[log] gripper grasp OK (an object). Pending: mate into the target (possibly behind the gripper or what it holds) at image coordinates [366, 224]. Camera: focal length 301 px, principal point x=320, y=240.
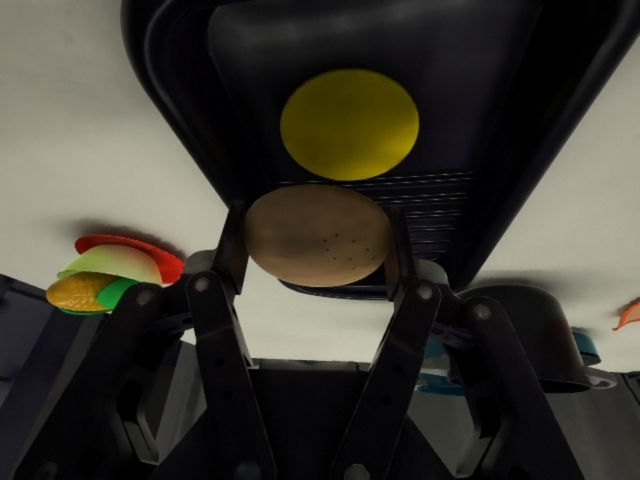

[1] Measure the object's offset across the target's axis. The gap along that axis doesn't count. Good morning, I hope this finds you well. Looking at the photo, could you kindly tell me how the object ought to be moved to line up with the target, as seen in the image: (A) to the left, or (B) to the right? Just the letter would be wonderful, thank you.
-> B

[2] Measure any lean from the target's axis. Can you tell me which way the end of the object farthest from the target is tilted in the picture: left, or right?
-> Right

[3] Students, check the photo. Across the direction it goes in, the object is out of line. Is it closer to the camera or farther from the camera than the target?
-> Closer

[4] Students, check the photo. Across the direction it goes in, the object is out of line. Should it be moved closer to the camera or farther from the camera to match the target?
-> Farther
